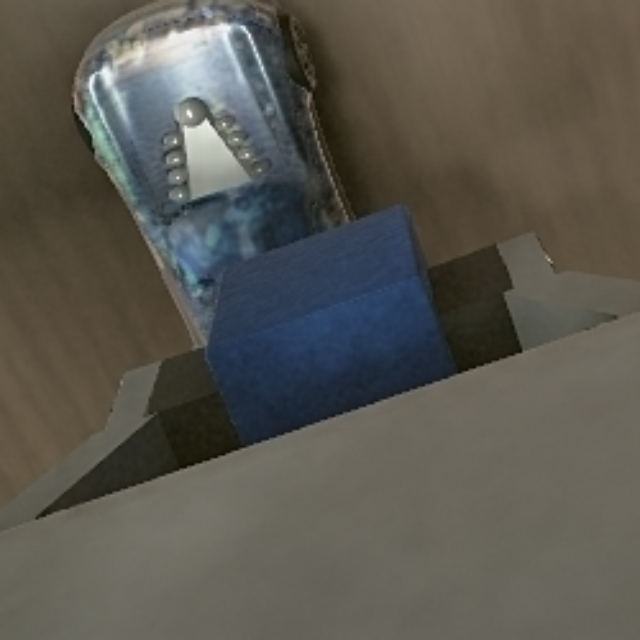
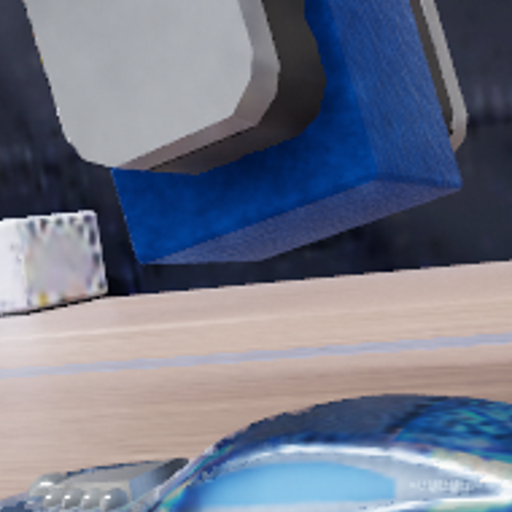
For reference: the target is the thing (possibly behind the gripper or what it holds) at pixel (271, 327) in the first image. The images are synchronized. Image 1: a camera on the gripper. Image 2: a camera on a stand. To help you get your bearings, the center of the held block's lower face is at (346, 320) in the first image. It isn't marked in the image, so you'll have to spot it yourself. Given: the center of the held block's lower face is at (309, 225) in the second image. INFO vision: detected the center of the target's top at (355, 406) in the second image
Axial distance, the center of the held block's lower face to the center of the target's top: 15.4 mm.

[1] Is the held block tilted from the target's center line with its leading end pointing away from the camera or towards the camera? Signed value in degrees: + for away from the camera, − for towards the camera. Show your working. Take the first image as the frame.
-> If it were straight, the held block would be seen about 37° from end-on
It's seen about 24° from end-on
Its rear end leans 37 - 24 = 13° towards the camera, so its leading end points away from the camera
So: 13
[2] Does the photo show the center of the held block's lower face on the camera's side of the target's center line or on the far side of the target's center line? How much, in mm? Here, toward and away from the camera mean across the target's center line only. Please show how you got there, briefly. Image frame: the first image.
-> The first image: leading end at (346, 320), target at (271, 327)
The second image: leading end at (309, 225), target at (355, 406)
Let g be the gap along the axis, d the offset away from the first image's camera, and s the offset to the right in the first image
s ≈ 10.2 mm
In the first image it looks -1.3 mm out along the axis: 0.61 g + 0.79 d - 0.04 s = -1.3
In the second image it looks 17.9 mm out along the axis: 0.99 g - 0.11 d + 0.12 s = 17.9
Solving: g = 15.4 mm, d = -13.0 mm
So: Camera's side, 13.0 mm
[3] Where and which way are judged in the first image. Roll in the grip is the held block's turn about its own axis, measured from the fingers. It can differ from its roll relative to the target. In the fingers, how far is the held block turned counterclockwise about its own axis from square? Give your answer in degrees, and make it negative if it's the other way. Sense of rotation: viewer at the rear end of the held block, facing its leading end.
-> 1
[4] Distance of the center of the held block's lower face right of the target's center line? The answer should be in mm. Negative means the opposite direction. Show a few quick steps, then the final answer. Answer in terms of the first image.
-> Leading end at (346, 320), target at (271, 327)
Gap along the axis ≈ 15.4 mm
Pushed straight on, it lands at (343, 252)
Its miss has a component of 71.6 px right
Scale that way ≈ 7.01 px/mm
Offset = 71.6 / 7.01 = 10.2 mm
So: 10.2
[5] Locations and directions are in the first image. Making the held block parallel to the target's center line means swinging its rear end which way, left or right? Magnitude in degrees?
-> 0°
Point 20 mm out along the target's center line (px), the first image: (265, 423)
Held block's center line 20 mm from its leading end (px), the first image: (350, 393)
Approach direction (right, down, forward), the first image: [-0.05, -0.40, 0.92]
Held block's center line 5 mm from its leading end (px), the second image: (295, 176)
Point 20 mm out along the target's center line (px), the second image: (327, 172)
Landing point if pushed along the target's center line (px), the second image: (329, 381)
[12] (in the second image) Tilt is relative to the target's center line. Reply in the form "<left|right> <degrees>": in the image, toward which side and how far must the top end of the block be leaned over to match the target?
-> right 9
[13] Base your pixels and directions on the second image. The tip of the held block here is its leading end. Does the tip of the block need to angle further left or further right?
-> Further left
